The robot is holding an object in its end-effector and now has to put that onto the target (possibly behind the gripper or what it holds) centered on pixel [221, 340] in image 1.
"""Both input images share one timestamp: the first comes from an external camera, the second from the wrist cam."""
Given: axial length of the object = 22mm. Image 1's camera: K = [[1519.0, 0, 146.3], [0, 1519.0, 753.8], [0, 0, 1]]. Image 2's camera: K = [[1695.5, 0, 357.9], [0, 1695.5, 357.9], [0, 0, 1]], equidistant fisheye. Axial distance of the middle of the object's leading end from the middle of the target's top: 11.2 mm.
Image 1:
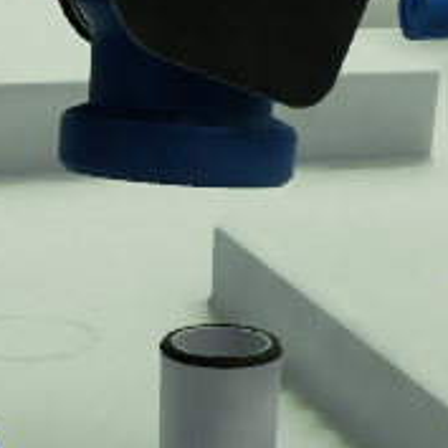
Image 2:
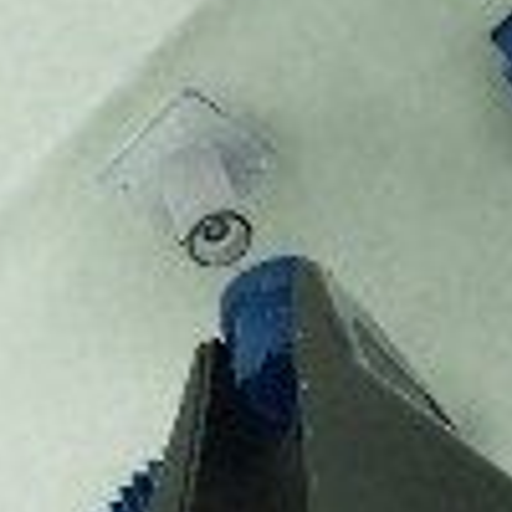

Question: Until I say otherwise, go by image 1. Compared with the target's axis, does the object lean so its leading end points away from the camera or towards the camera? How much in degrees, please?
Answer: Towards, 7°
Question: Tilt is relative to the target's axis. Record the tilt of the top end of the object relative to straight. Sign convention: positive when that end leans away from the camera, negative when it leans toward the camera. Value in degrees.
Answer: 7°
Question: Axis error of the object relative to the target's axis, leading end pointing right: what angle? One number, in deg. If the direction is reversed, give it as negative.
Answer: -3
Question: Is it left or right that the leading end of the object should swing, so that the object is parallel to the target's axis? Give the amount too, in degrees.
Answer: Right, 3°
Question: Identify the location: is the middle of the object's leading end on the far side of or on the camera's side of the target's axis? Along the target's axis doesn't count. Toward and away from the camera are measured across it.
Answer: Camera's side
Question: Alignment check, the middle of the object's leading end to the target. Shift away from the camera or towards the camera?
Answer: Away
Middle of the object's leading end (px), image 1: (175, 176)
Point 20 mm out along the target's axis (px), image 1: (234, 14)
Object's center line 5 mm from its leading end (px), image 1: (181, 88)
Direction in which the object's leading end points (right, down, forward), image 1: [-0.07, 0.90, 0.43]
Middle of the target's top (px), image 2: (220, 241)
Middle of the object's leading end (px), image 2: (279, 303)
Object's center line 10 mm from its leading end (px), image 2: (294, 358)
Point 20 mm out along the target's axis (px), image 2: (268, 345)
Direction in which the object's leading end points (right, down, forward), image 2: [-0.20, -0.65, 0.73]
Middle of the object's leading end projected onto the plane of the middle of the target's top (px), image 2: (252, 247)
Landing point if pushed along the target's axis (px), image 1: (171, 352)
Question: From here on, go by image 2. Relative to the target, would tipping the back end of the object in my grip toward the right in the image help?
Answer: Yes
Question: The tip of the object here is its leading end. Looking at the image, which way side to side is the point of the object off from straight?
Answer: Right
